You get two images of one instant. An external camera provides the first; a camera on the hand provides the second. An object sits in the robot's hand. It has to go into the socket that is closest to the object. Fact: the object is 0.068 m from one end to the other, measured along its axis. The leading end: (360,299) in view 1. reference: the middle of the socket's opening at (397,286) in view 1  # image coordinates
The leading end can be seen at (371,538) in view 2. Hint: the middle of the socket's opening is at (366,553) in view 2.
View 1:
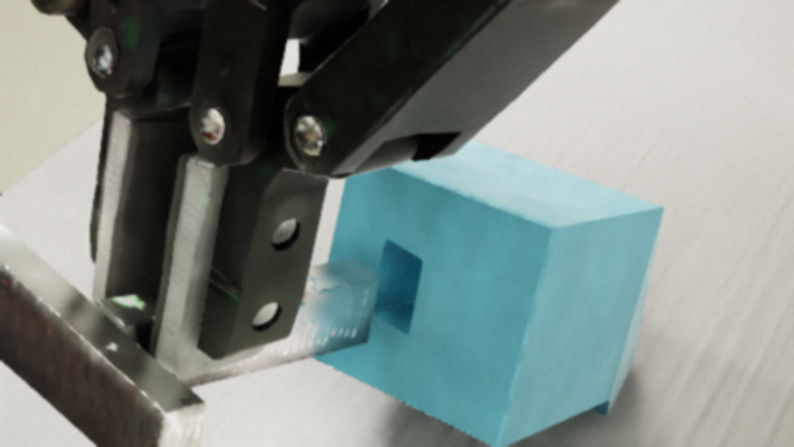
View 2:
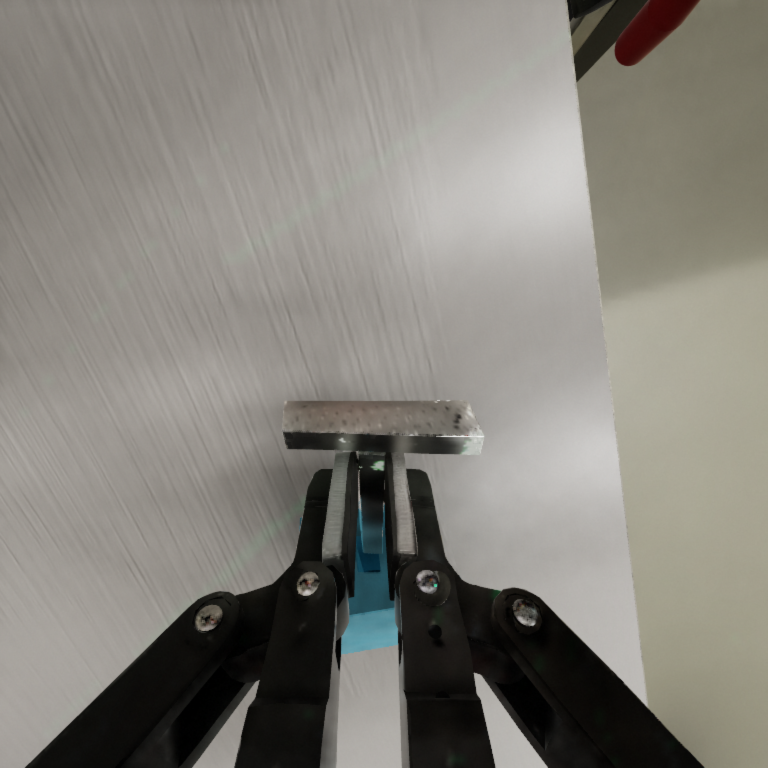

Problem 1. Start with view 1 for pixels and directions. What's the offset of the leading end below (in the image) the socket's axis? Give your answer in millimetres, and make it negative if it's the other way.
+1
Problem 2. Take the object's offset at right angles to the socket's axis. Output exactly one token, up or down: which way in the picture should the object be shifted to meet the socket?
up
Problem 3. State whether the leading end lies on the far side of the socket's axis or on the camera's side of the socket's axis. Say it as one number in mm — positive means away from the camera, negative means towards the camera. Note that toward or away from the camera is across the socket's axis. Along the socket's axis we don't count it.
+4
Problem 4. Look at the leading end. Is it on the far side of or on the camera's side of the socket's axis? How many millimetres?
Far side, 4 mm
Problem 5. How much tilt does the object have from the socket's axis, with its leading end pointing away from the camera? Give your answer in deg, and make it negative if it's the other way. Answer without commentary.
-6
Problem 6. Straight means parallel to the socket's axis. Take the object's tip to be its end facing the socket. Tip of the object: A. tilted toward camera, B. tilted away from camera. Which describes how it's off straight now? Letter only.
A
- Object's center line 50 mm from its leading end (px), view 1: (148,342)
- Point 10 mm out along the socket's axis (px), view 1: (366,293)
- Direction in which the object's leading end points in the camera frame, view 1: [0.65, -0.09, 0.75]
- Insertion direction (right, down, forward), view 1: [0.57, -0.09, 0.82]
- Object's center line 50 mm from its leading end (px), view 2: (369,456)
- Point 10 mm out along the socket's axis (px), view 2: (363,542)
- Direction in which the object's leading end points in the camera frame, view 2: [-0.01, 0.78, 0.62]
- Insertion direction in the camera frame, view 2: [0.08, 0.75, 0.66]
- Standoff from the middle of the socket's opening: 7 mm
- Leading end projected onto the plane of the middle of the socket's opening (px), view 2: (372,546)
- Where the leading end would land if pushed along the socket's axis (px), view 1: (382,294)
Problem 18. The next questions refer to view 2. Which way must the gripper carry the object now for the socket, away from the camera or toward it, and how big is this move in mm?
Toward the camera, 2 mm.
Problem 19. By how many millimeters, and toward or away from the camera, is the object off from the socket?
2 mm away from the camera.
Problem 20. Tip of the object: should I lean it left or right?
Right.
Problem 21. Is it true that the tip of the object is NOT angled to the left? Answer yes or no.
no
